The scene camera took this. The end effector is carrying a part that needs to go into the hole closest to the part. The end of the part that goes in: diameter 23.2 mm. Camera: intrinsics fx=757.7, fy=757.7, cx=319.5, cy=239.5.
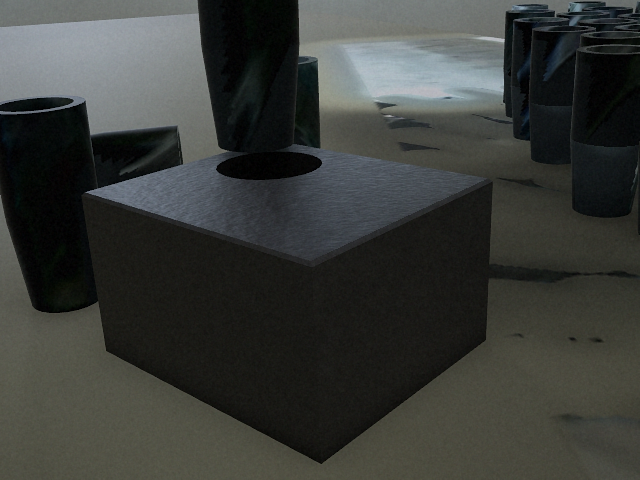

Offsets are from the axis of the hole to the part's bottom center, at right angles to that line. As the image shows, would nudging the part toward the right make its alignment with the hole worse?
No
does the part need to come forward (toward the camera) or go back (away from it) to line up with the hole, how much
forward, 13.5 mm
